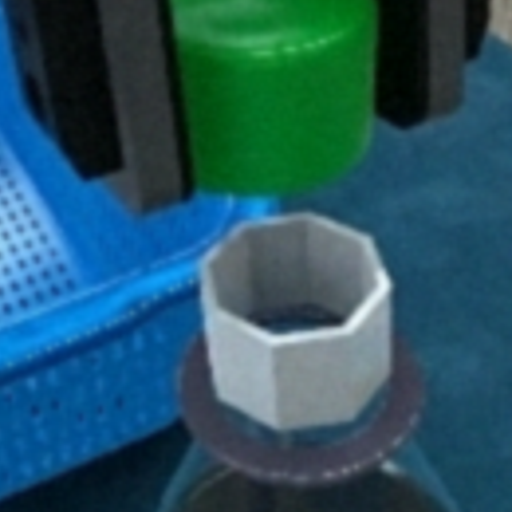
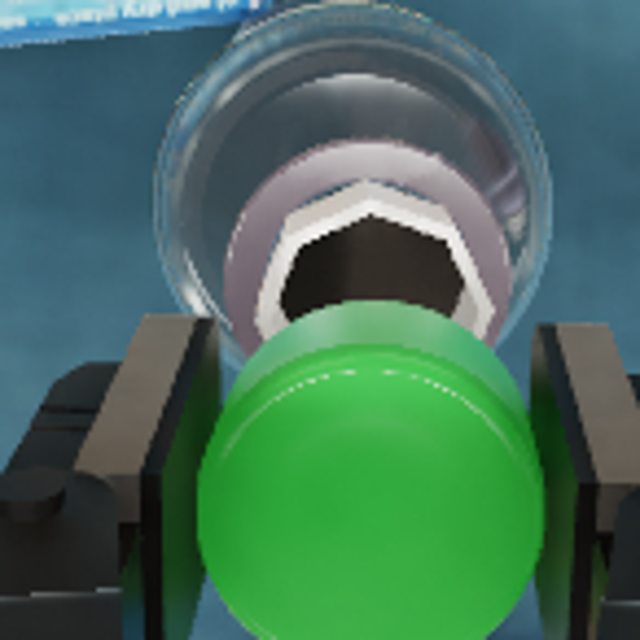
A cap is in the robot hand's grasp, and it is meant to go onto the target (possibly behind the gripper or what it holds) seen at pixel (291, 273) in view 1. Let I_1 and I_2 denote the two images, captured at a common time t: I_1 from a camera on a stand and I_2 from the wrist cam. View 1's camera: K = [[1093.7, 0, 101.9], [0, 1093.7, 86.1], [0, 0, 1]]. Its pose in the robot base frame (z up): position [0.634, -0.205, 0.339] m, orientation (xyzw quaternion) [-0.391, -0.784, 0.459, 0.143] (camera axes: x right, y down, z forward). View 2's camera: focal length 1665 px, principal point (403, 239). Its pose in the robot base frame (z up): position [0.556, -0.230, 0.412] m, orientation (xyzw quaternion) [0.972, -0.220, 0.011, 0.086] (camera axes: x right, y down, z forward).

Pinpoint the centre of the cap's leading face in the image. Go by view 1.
(250, 126)
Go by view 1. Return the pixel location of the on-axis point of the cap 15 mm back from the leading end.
(248, 24)
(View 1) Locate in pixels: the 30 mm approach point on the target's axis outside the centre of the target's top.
(280, 82)
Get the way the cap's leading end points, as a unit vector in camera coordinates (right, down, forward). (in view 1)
[0.08, 0.86, 0.51]
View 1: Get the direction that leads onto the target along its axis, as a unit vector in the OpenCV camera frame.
[0.14, 0.83, 0.54]
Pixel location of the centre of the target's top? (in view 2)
(375, 316)
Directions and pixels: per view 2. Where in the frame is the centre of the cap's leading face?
(374, 453)
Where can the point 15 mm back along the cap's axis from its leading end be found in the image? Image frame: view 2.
(371, 504)
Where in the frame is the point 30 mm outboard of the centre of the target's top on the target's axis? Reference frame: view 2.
(389, 386)
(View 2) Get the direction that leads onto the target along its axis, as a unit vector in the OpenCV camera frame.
[-0.06, -0.16, 0.98]
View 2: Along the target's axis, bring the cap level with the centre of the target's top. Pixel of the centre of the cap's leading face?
(368, 406)
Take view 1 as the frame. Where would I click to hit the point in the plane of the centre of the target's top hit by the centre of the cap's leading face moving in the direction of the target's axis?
(258, 229)
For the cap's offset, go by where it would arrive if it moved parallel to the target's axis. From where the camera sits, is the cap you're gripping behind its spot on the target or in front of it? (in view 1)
Behind
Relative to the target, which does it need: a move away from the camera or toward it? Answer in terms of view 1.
toward
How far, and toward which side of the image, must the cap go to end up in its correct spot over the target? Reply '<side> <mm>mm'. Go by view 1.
right 4.0mm
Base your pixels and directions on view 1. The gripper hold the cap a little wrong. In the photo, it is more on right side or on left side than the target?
Left side
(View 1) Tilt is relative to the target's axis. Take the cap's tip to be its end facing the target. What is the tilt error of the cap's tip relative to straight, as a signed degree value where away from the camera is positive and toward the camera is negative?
-2°
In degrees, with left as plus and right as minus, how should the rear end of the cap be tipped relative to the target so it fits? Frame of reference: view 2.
-4°
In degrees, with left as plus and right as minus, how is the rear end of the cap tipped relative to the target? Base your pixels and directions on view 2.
+4°
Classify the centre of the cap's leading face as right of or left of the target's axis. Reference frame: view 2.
left
